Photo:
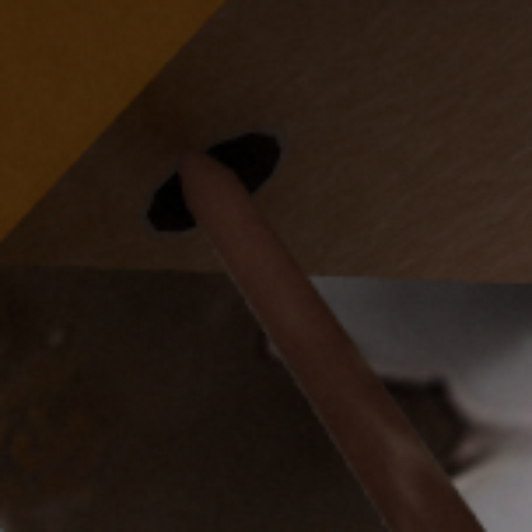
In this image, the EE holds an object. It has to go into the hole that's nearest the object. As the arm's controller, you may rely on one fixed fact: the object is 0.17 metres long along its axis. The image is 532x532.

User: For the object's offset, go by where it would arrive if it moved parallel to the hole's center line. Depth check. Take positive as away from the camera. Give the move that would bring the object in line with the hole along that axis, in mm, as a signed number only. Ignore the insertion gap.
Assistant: +5.9
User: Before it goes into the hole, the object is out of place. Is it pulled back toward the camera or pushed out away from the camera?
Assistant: Pulled back
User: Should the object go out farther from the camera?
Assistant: Yes
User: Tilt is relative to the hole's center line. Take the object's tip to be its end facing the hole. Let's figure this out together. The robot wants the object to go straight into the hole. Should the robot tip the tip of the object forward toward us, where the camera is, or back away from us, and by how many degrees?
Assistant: Back away from us, 4 degrees.
